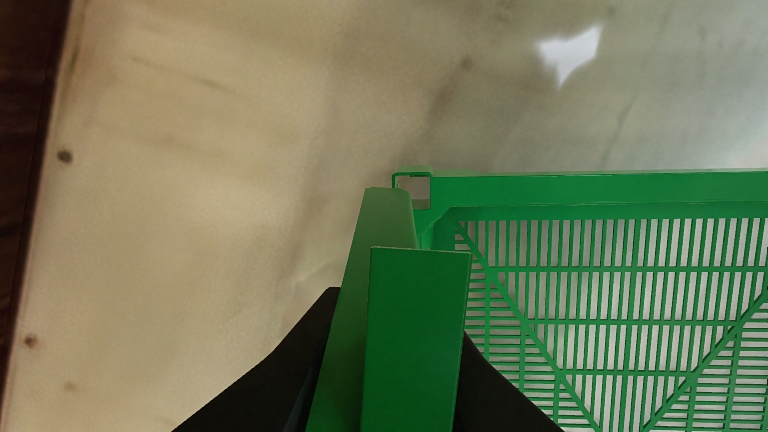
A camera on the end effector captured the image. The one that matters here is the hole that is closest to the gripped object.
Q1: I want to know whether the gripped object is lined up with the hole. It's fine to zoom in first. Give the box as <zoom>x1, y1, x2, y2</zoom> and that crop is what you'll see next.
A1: <zoom>320, 140, 470, 290</zoom>
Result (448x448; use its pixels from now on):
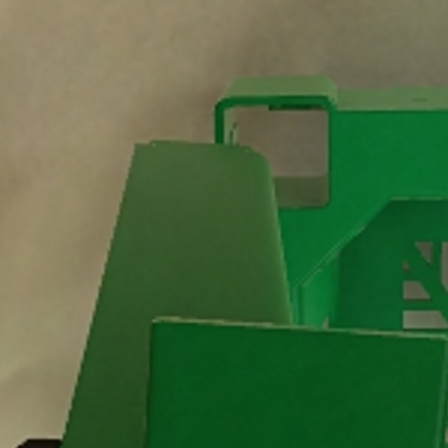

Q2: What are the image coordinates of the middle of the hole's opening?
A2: x=276, y=157

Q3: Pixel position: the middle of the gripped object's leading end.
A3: x=200, y=193

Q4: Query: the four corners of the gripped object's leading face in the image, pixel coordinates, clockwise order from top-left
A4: x=151, y=138, x=257, y=145, x=249, y=247, x=145, y=241

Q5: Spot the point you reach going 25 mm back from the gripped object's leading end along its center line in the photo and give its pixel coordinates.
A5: x=198, y=241

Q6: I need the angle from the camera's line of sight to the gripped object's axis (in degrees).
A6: 14

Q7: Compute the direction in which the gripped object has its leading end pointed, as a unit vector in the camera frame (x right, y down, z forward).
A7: [0.02, -0.27, 0.96]

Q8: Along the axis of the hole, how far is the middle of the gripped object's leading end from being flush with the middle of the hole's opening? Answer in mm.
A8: Unclear when looking along the axis: roughly 2 to 26 mm. A look from the side would help.

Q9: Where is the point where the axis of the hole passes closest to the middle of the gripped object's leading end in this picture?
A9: x=273, y=171

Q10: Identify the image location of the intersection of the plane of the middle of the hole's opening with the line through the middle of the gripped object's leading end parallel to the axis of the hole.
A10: x=206, y=179

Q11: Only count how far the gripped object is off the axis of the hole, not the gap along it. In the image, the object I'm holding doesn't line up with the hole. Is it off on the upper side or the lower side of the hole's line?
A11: lower

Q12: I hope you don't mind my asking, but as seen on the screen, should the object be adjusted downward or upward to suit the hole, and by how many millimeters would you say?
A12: Upward, 3.6 mm

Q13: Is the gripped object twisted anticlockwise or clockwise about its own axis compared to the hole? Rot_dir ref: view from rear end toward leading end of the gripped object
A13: clockwise

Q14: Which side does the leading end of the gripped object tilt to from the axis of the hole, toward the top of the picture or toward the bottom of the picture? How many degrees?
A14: 3° up

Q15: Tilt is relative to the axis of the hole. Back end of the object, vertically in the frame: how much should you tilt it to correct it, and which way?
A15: 3°, up

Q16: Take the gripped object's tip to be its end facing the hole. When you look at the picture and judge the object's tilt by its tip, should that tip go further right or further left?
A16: The tip should go further right.

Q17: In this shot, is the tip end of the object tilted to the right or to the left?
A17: It's tilted to the left.

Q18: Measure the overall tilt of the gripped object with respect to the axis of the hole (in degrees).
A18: 5
